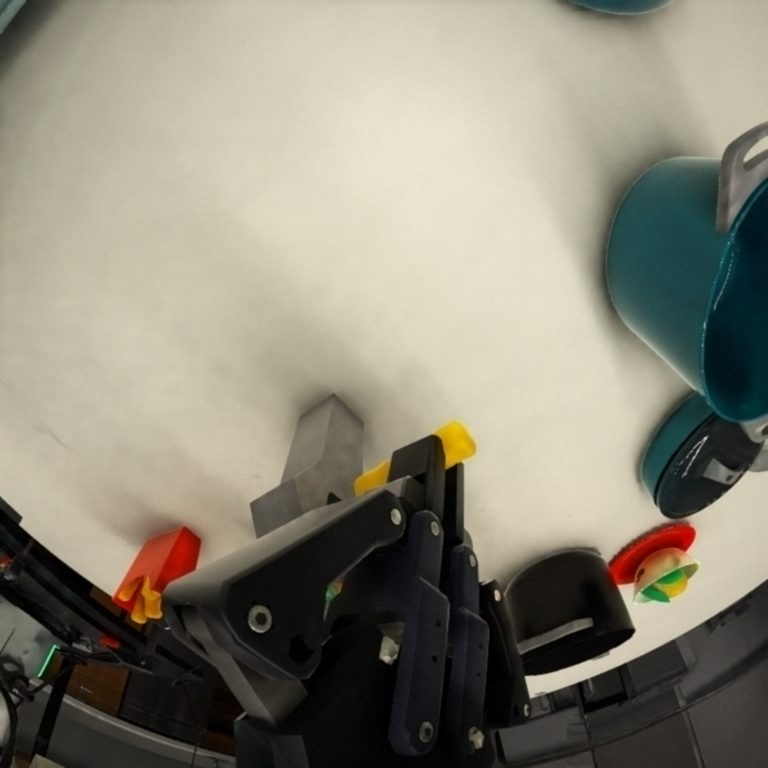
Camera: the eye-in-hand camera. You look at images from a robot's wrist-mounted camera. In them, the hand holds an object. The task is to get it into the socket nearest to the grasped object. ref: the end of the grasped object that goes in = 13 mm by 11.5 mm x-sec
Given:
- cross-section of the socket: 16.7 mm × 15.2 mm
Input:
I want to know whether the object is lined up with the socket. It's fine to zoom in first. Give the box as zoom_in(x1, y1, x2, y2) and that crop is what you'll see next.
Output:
zoom_in(300, 430, 410, 540)
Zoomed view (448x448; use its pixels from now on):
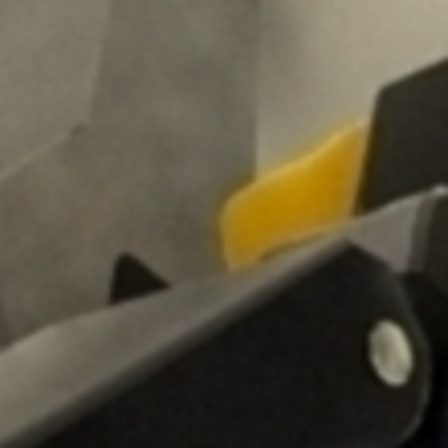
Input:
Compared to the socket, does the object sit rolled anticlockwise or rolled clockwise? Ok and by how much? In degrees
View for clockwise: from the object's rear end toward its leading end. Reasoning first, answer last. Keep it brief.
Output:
Across its leading end, its midline runs from (238, 227) to (256, 316)
Matched to the socket, that would run from (248, 234) to (246, 309)
So it's rolled about 17° anticlockwise
Answer: 17° anticlockwise
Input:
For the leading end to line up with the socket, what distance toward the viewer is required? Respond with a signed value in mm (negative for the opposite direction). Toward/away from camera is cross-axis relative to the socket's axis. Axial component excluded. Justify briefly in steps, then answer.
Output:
Leading end at (247, 271), socket at (158, 342)
Gap along the axis ≈ 7.2 mm
Pushed straight in, it lands at (194, 298)
Its miss has a component of 51.9 px away from the viewer
Scale that way ≈ 5.2 px/mm
Offset = 51.9 / 5.2 = 10.0 mm
Answer: 10.0
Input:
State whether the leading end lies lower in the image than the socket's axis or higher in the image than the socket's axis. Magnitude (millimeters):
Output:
2.3 mm higher
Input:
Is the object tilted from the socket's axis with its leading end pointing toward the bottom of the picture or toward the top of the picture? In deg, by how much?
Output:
1° down
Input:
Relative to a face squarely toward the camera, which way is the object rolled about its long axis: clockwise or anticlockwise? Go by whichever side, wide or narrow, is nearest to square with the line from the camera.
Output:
clockwise
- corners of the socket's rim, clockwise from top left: (114, 239), (212, 319), (204, 445), (98, 367)
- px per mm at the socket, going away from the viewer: 5.5
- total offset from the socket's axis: 10.3 mm
